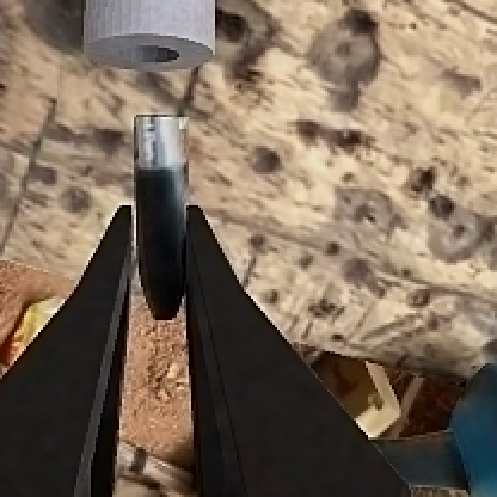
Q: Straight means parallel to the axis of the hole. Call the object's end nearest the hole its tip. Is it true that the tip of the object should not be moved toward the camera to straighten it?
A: Yes

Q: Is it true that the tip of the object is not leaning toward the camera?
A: No

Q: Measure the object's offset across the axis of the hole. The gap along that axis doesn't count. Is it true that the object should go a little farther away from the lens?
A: No

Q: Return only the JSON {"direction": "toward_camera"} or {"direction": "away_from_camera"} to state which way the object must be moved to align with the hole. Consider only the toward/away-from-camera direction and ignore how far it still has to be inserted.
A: {"direction": "toward_camera"}

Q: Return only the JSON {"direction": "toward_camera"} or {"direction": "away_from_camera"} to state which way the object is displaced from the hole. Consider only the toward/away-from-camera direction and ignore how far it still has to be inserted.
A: {"direction": "away_from_camera"}

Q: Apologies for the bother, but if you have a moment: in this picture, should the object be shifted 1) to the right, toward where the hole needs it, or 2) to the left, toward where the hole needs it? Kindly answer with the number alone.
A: 2

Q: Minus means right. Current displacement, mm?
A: -3.4 mm

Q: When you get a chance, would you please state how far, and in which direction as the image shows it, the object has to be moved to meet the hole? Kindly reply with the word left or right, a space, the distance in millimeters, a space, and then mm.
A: left 3.4 mm
